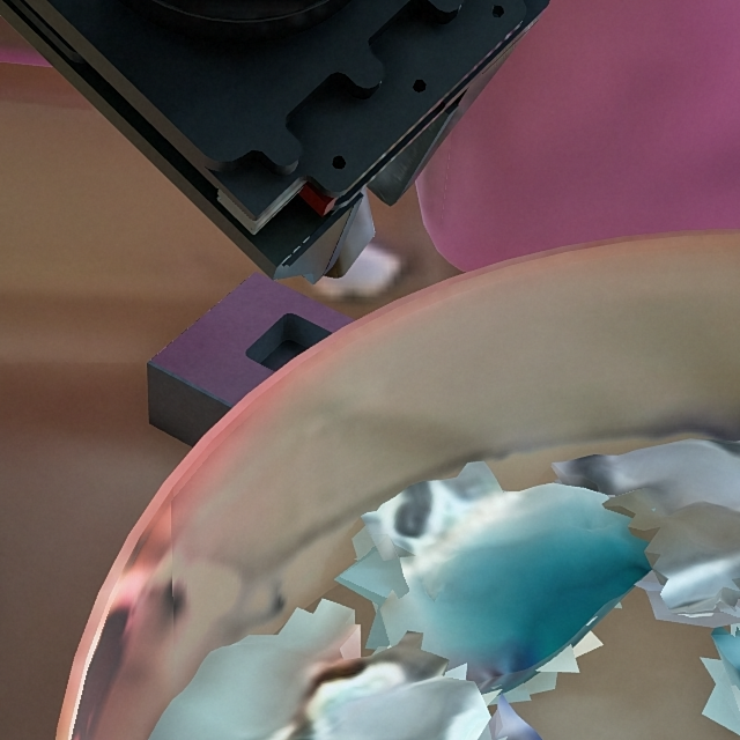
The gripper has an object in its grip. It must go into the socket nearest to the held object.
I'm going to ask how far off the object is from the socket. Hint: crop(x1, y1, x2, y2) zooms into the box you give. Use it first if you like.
crop(140, 160, 440, 460)
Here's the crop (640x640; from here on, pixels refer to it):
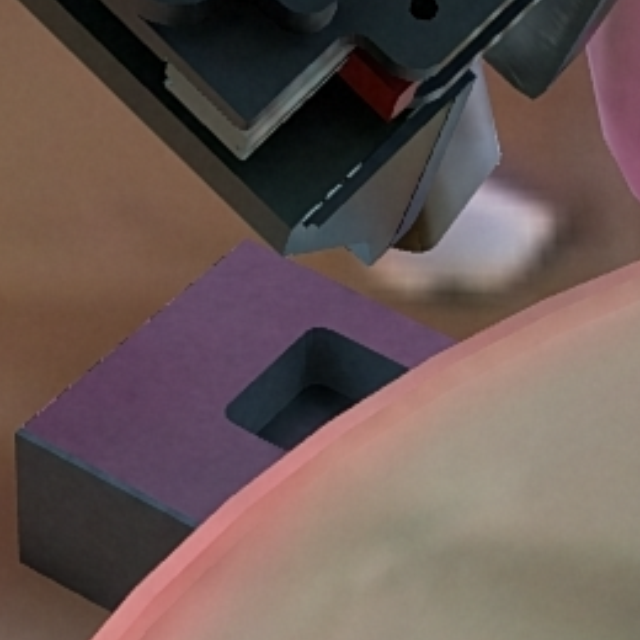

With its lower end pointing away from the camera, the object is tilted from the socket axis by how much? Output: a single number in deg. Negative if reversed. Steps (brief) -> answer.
If it were straight, the object would be seen about 51° from end-on
It's seen about 56° from end-on
Its back end leans 56 - 51 = 5° farther from the camera, so its lower end points closer to the camera
Answer: -5

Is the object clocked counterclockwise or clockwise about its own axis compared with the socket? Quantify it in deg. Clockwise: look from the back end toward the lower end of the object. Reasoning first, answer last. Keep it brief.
Across its lower end, its midline runs from [300, 168] to [473, 204]
Matched to the socket, that would run from [303, 165] to [469, 207]
So it's rolled about 3° counterclockwise
Answer: counterclockwise, 3°
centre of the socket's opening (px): [347, 408]
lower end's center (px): [385, 186]
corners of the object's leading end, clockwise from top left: [346, 120], [517, 154], [426, 255], [252, 218]
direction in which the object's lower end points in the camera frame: [0.16, 0.77, 0.62]
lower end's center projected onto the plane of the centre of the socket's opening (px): [372, 413]
